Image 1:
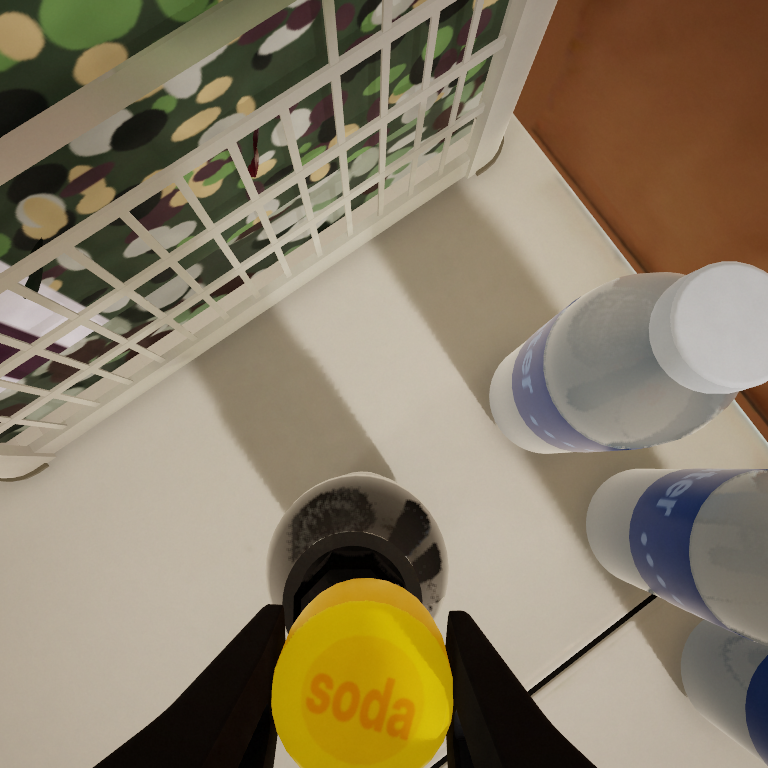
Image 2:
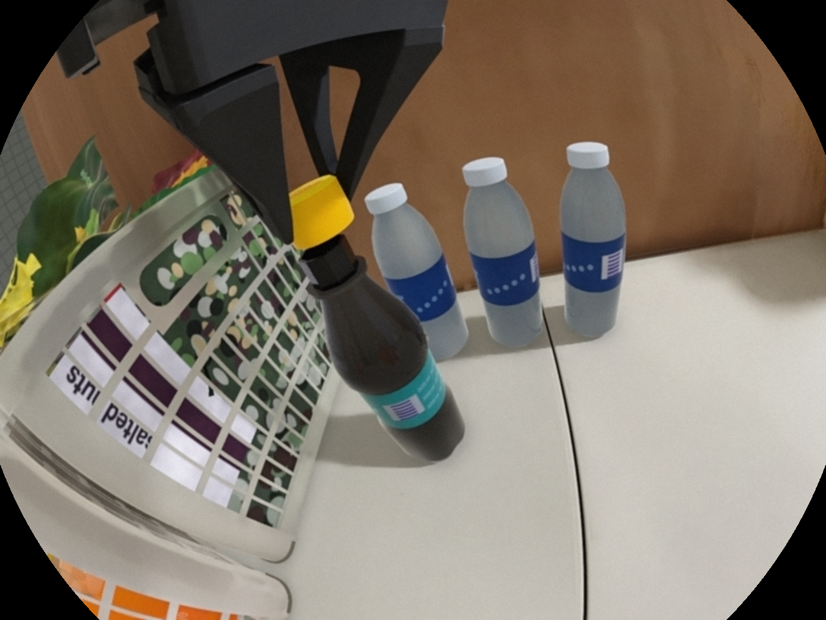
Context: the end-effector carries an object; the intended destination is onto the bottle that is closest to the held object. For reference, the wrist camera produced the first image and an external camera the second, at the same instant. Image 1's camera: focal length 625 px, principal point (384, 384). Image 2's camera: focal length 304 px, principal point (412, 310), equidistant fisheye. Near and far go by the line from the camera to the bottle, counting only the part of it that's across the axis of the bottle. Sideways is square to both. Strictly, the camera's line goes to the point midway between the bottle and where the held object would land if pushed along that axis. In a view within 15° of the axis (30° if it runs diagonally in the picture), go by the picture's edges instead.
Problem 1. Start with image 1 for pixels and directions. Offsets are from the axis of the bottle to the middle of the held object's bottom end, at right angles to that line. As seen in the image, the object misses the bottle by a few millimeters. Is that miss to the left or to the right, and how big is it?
To the right, 3.0 mm
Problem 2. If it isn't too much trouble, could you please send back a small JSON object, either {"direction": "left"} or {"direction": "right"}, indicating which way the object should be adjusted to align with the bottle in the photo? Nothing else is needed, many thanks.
{"direction": "left"}
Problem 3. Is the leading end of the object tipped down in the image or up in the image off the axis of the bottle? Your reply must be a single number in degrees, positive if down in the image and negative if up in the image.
-1
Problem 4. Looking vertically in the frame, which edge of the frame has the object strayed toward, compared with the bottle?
The bottom edge
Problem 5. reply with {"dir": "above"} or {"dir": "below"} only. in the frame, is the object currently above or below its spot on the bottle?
{"dir": "below"}
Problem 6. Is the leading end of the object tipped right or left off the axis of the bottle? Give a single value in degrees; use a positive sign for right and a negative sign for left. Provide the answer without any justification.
1
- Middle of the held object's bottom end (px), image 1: (365, 657)
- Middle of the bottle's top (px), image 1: (350, 620)
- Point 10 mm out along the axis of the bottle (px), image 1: (348, 634)
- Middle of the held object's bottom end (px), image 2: (323, 229)
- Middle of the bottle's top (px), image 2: (320, 247)
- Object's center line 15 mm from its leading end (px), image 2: (307, 198)
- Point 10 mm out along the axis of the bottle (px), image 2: (310, 227)
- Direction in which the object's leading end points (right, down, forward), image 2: [0.33, 0.72, 0.61]
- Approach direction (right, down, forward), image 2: [0.33, 0.73, 0.60]
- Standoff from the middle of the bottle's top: 7.1 mm
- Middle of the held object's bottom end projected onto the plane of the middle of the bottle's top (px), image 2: (331, 244)
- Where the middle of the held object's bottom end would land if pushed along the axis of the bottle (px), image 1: (365, 645)
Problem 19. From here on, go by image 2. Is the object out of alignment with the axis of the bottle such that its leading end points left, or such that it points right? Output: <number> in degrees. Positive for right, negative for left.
0
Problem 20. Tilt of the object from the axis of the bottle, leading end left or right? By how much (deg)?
0°
